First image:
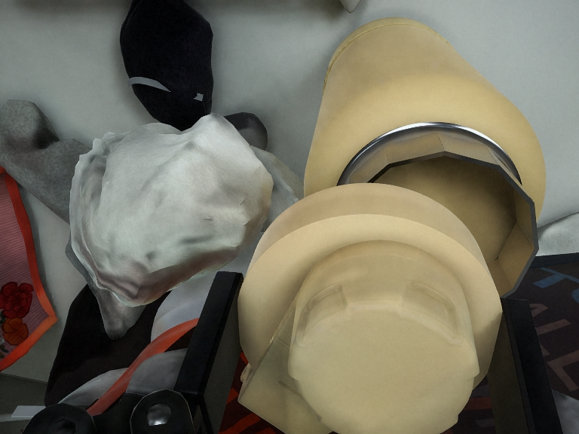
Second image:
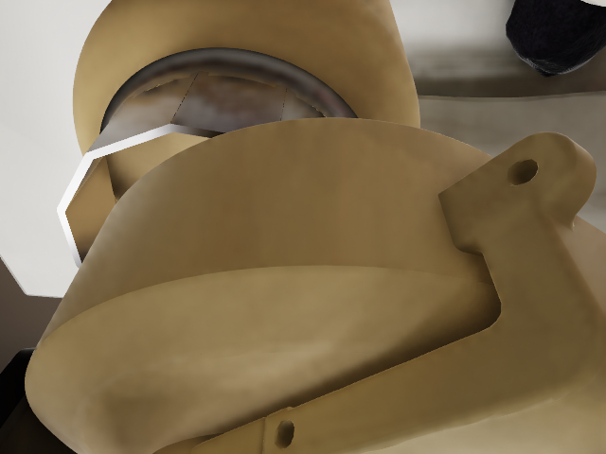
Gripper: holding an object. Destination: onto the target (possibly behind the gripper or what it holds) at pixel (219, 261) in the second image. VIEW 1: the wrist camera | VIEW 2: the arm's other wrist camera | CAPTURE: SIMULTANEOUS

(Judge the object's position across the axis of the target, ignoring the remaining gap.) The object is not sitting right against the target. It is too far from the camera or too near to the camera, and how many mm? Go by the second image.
Too near to the camera, by 12 mm.

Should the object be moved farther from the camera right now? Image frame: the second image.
Yes

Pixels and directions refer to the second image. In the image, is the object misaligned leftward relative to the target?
No

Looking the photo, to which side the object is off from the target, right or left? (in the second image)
Right

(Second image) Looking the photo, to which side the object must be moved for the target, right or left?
Left
